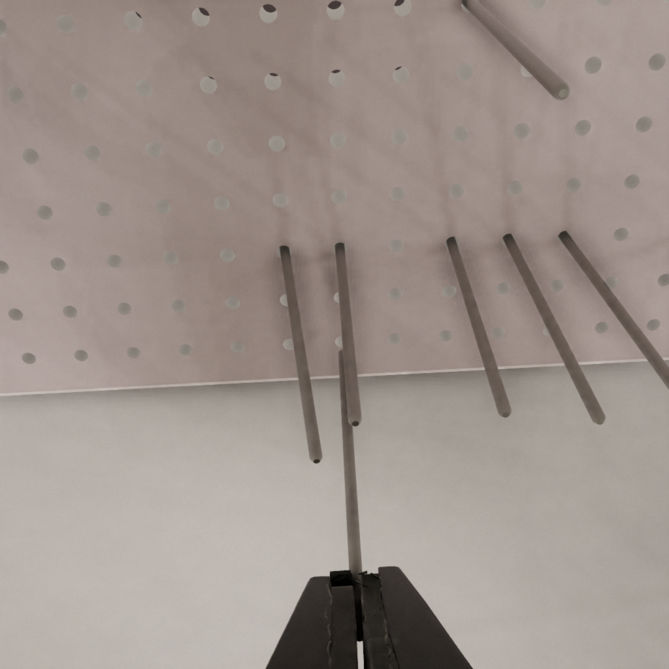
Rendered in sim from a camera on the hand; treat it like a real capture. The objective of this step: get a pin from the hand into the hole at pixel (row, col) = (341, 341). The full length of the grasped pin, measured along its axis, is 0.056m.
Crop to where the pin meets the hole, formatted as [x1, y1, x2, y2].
[250, 250, 490, 490]
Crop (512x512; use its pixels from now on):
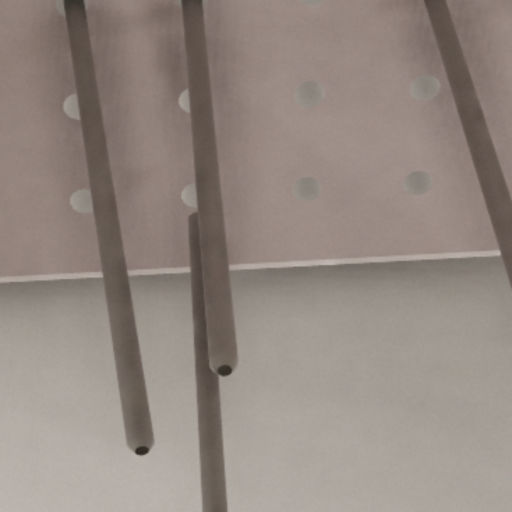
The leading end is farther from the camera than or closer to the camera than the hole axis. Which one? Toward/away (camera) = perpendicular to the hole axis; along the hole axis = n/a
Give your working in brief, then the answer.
Leading end at (197, 215), hole at (195, 194)
Gap along the axis ≈ 8.7 mm
Pushed straight in, it lands at (193, 159)
Its miss has a component of 35.5 px closer to the camera
Scale that way ≈ 9.47 px/mm
Offset = 35.5 / 9.47 = 3.7 mm
Final answer: closer
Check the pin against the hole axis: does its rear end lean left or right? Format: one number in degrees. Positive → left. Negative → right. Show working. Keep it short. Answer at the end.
Leading end at (197, 215)
30 mm back along its center line: (213, 485)
If it were straight, that would be at (217, 468)
The difference has a component of 5.4 px left
At about 14.79 px/mm, that's 5.4 / 14.79 = 0.4 mm
Its rear end leans asin(0.4 / 30) = 1° that way, so its leading end points right
Final answer: 1
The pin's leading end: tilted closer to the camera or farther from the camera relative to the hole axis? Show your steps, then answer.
Leading end at (197, 215)
30 mm back along its center line: (213, 485)
If it were straight, that would be at (217, 468)
The difference has a component of 17.1 px farther from the camera
At about 10.84 px/mm, that's 17.1 / 10.84 = 1.6 mm
Its rear end leans asin(1.6 / 30) = 3° that way, so its leading end points closer to the camera
Final answer: closer
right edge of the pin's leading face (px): (207, 214)
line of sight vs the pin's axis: 38°
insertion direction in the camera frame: [-0.04, -0.55, 0.84]
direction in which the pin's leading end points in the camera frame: [-0.03, -0.59, 0.81]
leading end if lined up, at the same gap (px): (200, 252)
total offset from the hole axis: 3.7 mm
